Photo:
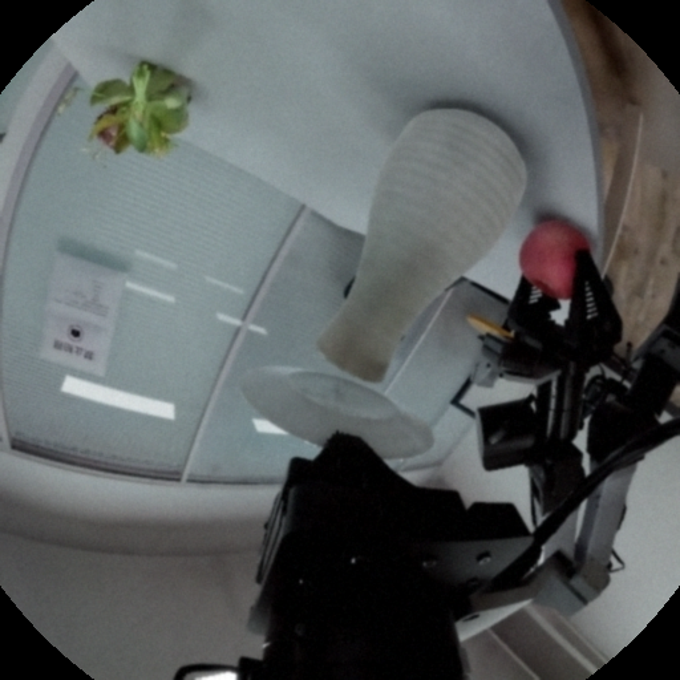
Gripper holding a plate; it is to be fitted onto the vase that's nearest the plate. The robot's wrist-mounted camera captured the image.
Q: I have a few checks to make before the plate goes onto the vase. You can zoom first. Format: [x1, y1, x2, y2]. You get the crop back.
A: [230, 300, 430, 500]
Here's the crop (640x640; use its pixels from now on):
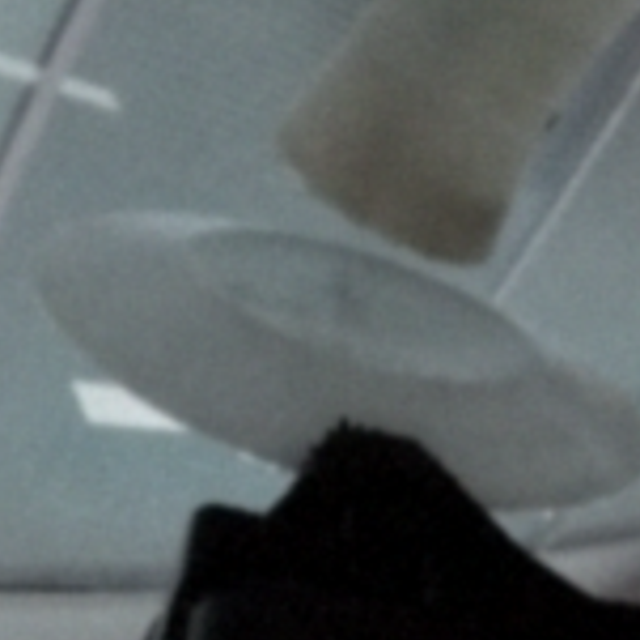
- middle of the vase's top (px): [381, 193]
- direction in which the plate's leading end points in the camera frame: [0.30, -0.95, -0.11]
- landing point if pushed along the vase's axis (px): [414, 212]
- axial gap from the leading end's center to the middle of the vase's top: 24.6 mm
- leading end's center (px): [363, 296]
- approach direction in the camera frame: [0.49, -0.84, -0.23]
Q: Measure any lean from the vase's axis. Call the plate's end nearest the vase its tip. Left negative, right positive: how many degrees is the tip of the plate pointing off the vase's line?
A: -13°
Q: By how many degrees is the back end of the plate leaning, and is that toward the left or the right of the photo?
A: 13°, toward the right.
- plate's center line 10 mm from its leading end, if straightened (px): [343, 328]
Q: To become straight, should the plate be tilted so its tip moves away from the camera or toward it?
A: It should be tilted so its tip moves toward the camera.
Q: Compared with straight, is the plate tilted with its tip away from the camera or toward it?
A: It's tilted with its tip away from the camera.
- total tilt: 14°
